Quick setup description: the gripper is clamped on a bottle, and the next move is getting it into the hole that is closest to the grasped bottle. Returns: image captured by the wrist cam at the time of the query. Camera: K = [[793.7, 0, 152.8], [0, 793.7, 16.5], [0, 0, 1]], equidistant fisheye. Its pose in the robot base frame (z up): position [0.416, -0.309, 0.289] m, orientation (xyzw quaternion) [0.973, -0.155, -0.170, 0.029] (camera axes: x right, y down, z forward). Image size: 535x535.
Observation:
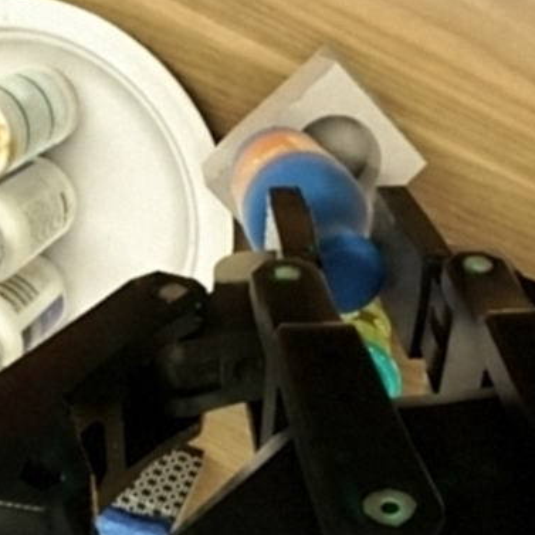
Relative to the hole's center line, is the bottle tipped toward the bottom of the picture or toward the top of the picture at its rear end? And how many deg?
Up, 1°
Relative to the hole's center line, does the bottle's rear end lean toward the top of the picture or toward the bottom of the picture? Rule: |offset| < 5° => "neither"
neither
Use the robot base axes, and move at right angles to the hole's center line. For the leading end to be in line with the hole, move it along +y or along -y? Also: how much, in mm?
-y, 6.1 mm
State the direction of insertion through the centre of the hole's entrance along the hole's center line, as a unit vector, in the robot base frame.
[-0.31, 0.00, -0.95]
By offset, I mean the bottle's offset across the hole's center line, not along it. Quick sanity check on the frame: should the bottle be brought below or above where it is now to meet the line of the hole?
Above
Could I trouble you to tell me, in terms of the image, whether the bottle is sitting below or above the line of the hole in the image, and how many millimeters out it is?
Below, 0.9 mm
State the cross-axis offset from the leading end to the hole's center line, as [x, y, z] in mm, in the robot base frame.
[20.4, -6.1, -6.7]
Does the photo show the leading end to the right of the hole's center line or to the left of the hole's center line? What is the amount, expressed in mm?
Left, 22.3 mm
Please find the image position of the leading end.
(278, 174)
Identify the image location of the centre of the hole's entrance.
(335, 161)
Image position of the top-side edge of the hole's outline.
(336, 114)
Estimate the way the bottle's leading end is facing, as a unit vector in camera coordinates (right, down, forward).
[0.03, 0.00, 1.00]
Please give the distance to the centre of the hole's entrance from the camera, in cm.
28.3 cm
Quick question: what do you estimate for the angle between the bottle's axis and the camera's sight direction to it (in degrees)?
13°
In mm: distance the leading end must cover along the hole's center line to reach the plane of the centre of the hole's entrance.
14.8 mm
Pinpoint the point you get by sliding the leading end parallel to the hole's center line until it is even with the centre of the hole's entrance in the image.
(272, 165)
